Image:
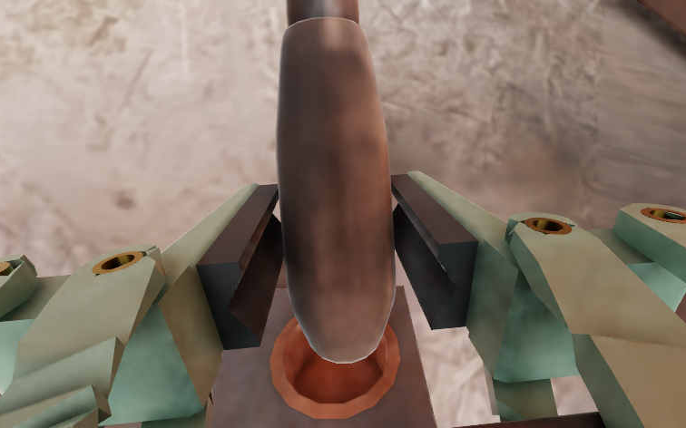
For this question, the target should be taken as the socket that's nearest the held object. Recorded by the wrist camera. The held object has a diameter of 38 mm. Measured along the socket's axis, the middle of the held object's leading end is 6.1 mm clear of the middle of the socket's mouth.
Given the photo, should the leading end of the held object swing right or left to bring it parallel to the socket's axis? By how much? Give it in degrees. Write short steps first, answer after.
Leading end at [345, 336]
50 mm back along its center line: [337, 216]
If it were straight, that would be at [337, 226]
The difference has a component of 1.6 px right
At about 3.14 px/mm, that's 1.6 / 3.14 = 0.5 mm
Its back end leans asin(0.5 / 50) = 1° that way, so its leading end points left
Answer: Right, 1°
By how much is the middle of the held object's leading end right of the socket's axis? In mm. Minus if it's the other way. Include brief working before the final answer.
Leading end at [345, 336], socket at [335, 348]
Gap along the axis ≈ 6.1 mm
Pushed straight in, it lands at [346, 347]
Its miss has a component of 11.3 px right
Scale that way ≈ 2.49 px/mm
Offset = 11.3 / 2.49 = 4.5 mm
Answer: 4.5
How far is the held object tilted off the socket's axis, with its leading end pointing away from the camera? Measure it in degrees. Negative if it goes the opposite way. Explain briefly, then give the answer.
If it were straight, the held object would be seen about 39° from end-on
It's seen about 47° from end-on
Its back end leans 47 - 39 = 8° away from the camera, so its leading end points towards the camera
Answer: -8
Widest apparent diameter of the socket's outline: 107 px
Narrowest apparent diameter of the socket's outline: 94 px
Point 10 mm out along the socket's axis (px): [333, 331]
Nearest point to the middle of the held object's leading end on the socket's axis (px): [334, 337]
